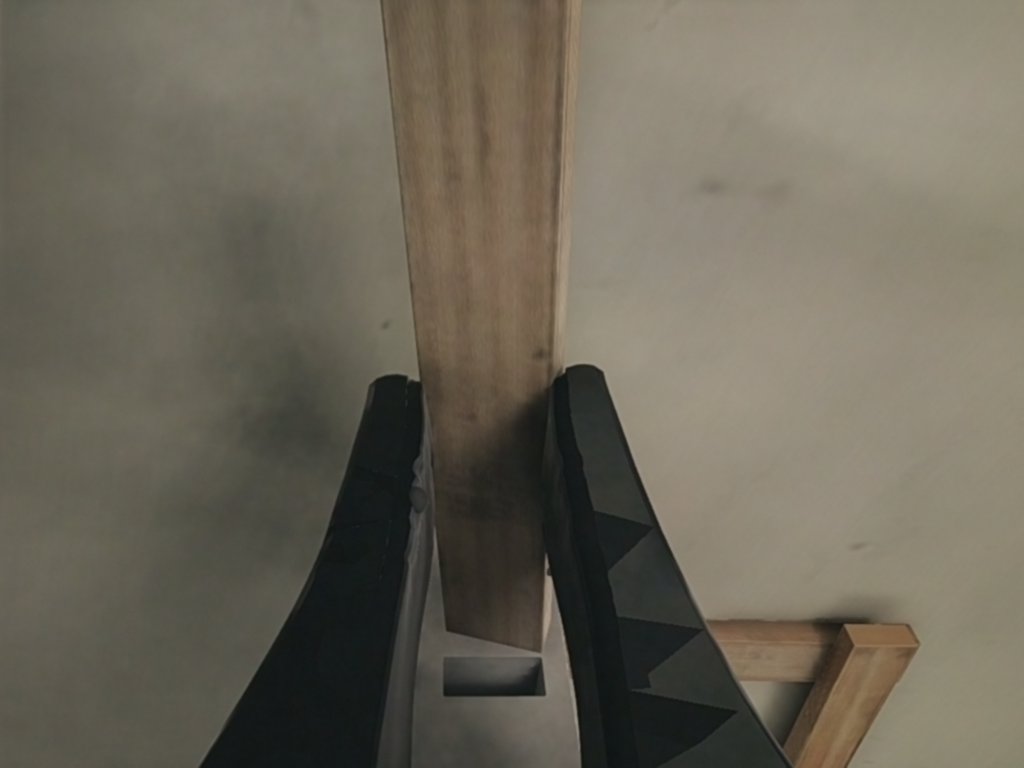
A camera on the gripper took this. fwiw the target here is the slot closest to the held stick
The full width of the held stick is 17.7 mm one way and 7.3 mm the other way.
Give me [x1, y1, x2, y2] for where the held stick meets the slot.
[100, 218, 650, 768]
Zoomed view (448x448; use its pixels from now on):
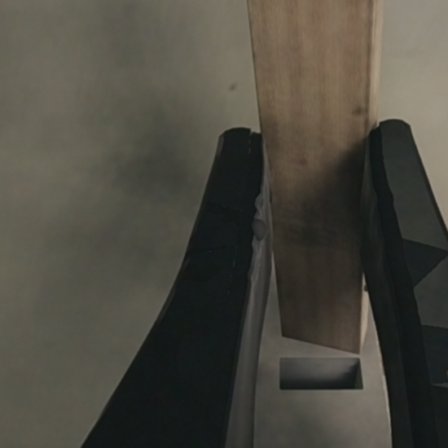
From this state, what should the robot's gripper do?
Swing the held stick's tail end 5° to the right and 8° further from the camera, pivoting on its leading end. Twist it 18° anticlockwise, as seen from its tail end. Then slide it straight in.
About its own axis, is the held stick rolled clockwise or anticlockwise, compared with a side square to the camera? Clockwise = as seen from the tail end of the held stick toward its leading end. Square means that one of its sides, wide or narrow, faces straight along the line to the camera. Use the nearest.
Clockwise
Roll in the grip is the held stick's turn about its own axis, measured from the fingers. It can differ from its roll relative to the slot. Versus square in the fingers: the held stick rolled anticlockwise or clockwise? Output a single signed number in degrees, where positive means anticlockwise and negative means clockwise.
-16
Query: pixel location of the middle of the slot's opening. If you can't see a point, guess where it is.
(320, 373)
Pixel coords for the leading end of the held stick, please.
(324, 332)
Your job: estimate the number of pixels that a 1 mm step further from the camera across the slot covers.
3.7
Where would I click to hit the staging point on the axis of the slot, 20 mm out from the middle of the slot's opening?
(328, 315)
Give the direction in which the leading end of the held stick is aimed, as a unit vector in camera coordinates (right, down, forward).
[0.00, 0.75, 0.66]
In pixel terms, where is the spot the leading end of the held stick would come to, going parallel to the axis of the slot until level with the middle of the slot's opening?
(319, 373)
